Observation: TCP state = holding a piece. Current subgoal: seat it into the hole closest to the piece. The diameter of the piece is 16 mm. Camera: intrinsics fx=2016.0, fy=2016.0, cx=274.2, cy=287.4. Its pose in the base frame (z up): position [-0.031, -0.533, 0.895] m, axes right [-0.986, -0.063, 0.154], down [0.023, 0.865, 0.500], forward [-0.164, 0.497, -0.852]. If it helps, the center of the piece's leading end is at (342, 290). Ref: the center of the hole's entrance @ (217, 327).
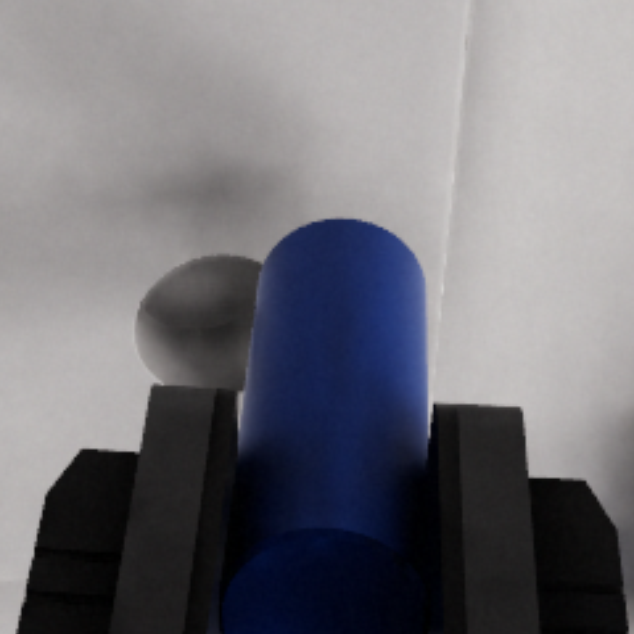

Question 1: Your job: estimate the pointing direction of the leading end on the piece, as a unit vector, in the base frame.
[-0.21, 0.00, -0.98]
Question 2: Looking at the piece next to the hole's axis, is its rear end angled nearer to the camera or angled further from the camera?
nearer
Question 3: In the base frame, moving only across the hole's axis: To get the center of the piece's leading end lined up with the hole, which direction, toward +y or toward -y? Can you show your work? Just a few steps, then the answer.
Move to the right ≈ -12.9 mm, along [-0.95, -0.31, 0.00]
Move further from the camera ≈ 7.4 mm, along [-0.31, 0.95, 0.00]
y: -12.9 × -0.31 + 7.4 × 0.95 = 11.0 mm
=> +y
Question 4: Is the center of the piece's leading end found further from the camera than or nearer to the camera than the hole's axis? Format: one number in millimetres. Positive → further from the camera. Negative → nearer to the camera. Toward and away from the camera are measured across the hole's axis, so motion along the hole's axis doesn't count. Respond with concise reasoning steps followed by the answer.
Leading end at (342, 290), hole at (217, 327)
Gap along the axis ≈ 11.9 mm
Pushed straight in, it lands at (320, 230)
Its miss has a component of 62.8 px nearer to the camera
Scale that way ≈ 8.44 px/mm
Offset = 62.8 / 8.44 = 7.4 mm
=> -7.4
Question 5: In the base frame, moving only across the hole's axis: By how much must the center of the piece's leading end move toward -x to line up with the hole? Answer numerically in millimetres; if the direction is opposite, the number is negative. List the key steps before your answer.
Move to the right ≈ -12.9 mm, along [-0.95, -0.31, 0.00]
Move further from the camera ≈ 7.4 mm, along [-0.31, 0.95, 0.00]
x: -12.9 × -0.95 + 7.4 × -0.31 = 10.0 mm
=> -10.0
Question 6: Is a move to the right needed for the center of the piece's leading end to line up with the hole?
no
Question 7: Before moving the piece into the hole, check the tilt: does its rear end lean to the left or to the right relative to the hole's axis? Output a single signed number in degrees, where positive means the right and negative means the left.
-12
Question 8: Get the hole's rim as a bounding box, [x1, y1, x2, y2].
[135, 256, 297, 397]
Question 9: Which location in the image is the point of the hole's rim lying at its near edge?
(195, 259)
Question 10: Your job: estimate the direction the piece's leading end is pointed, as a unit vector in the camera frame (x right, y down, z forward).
[0.06, -0.50, 0.87]
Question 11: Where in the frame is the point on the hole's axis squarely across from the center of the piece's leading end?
(232, 391)
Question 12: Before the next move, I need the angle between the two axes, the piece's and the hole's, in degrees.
12 deg
